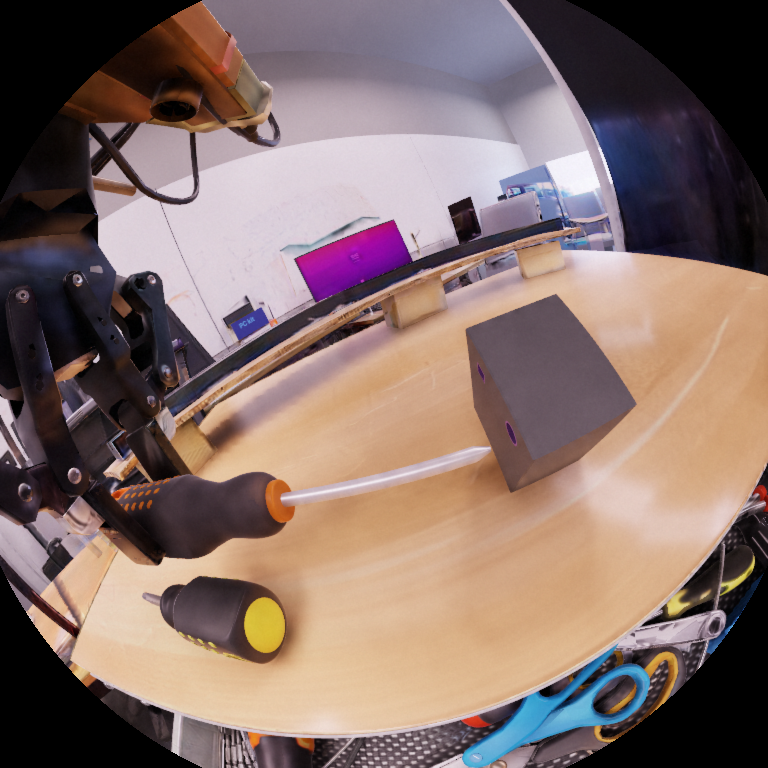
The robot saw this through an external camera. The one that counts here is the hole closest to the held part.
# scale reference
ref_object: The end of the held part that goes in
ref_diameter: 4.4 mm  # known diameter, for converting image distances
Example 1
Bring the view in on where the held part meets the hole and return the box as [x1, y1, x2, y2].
[390, 350, 570, 530]
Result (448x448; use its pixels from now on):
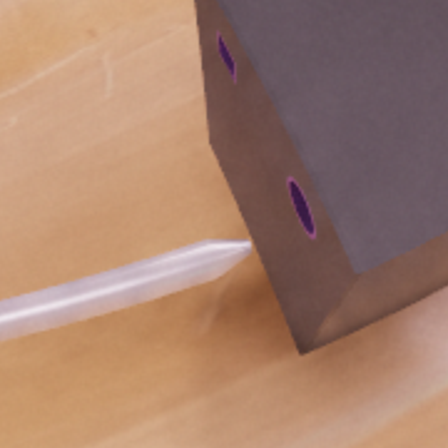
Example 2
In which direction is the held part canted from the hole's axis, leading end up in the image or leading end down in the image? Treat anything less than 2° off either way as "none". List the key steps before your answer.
Leading end at (249, 246)
20 mm back along its center line: (72, 301)
If it were straight, that would be at (76, 313)
The difference has a component of 12.6 px up in the image
At about 9.13 px/mm, that's 12.6 / 9.13 = 1.4 mm
Its tail end leans asin(1.4 / 20) = 4° that way, so its leading end points down in the image
Answer: down
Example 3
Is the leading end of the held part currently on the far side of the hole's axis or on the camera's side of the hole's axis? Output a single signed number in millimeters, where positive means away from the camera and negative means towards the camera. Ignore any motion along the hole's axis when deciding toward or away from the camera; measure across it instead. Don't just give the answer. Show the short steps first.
Leading end at (249, 246), hole at (301, 207)
Gap along the axis ≈ 6.7 mm
Pushed straight in, it lands at (305, 221)
Its miss has a component of 1.0 px away from the camera
Scale that way ≈ 1.92 px/mm
Offset = 1.0 / 1.92 = 0.5 mm
Answer: 0.5
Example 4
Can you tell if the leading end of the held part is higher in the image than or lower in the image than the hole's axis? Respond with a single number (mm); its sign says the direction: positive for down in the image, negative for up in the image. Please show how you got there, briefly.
Leading end at (249, 246), hole at (301, 207)
Gap along the axis ≈ 6.7 mm
Pushed straight in, it lands at (305, 221)
Its miss has a component of 14.9 px down in the image
Scale that way ≈ 9.15 px/mm
Offset = 14.9 / 9.15 = 1.6 mm
Answer: 1.6
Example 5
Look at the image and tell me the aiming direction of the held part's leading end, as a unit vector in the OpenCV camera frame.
[0.95, -0.30, -0.11]
